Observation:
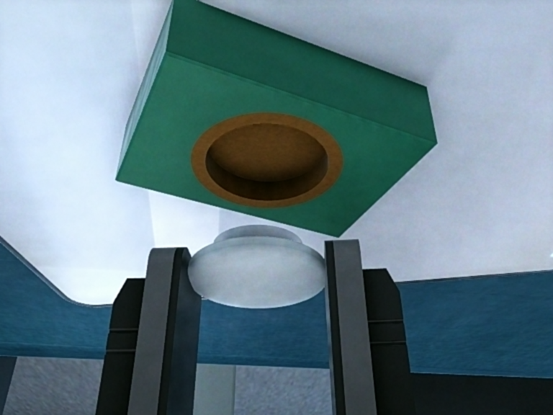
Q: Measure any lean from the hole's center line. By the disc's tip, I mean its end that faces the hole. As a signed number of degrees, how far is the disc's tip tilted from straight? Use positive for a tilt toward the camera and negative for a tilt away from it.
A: +3°
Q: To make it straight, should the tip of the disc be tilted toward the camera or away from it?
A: The tip should be tilted 3° away from the camera.
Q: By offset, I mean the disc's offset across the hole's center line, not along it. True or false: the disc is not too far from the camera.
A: True
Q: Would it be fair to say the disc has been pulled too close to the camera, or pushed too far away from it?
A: pulled
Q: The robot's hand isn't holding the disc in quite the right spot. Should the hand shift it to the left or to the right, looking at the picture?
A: It should shift it to the right.
